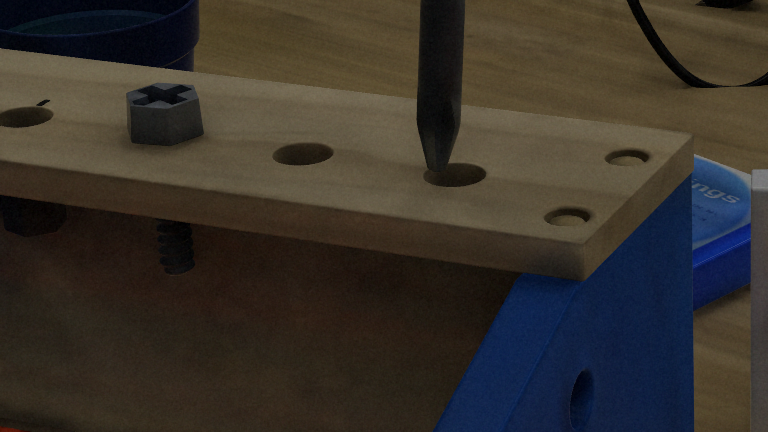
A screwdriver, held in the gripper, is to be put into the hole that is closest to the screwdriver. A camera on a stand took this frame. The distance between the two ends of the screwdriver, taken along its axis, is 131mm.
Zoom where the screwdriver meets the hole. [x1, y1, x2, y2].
[350, 60, 530, 240]
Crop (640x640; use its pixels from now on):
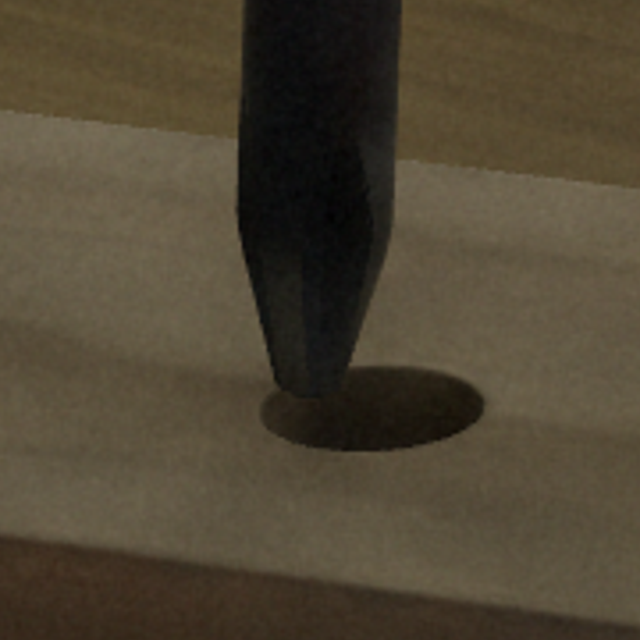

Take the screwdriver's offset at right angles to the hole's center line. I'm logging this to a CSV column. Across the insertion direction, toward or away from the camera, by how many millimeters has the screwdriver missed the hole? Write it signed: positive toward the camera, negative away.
2.5

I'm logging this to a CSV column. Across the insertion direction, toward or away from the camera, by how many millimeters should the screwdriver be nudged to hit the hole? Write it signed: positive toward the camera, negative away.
-2.5

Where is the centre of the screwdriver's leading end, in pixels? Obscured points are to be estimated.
(308, 390)

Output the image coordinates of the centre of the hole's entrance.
(371, 407)

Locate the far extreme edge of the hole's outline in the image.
(369, 365)

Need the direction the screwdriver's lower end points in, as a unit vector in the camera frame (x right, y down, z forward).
[-0.03, 0.93, 0.36]

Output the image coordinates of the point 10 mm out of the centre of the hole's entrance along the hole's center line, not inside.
(365, 266)

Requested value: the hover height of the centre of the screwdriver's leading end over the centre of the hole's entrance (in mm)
2.4

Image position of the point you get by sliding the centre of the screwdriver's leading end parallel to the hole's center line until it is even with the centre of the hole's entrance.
(309, 424)

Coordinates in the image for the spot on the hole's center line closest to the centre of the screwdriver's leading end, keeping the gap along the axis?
(370, 373)
